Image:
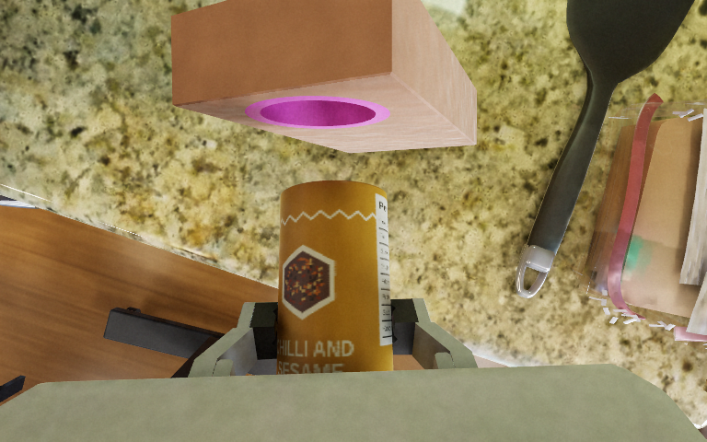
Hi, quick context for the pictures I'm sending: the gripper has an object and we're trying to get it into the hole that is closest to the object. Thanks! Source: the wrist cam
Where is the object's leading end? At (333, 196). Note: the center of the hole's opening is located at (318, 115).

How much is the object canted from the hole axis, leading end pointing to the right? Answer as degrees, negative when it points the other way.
0.1
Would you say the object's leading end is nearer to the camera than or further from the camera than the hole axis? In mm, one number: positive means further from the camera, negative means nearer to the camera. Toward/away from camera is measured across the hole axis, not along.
-1
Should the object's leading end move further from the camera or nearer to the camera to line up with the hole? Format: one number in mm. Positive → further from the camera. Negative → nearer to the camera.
1
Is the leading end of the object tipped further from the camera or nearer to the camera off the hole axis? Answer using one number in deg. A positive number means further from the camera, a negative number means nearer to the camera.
14.6
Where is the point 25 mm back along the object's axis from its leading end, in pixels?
(334, 250)
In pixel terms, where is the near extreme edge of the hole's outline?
(317, 100)
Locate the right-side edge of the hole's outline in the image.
(375, 115)
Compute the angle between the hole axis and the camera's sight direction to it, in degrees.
77.6
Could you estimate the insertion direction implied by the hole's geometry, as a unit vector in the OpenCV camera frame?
[0.00, -1.00, -0.03]
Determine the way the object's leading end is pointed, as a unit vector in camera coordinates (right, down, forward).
[-0.02, -0.98, 0.22]
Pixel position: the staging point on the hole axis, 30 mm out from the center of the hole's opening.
(318, 181)
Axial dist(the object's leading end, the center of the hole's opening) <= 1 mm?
No
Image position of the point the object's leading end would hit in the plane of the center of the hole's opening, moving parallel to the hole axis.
(333, 114)
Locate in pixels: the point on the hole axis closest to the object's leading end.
(319, 196)
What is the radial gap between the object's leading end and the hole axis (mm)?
7
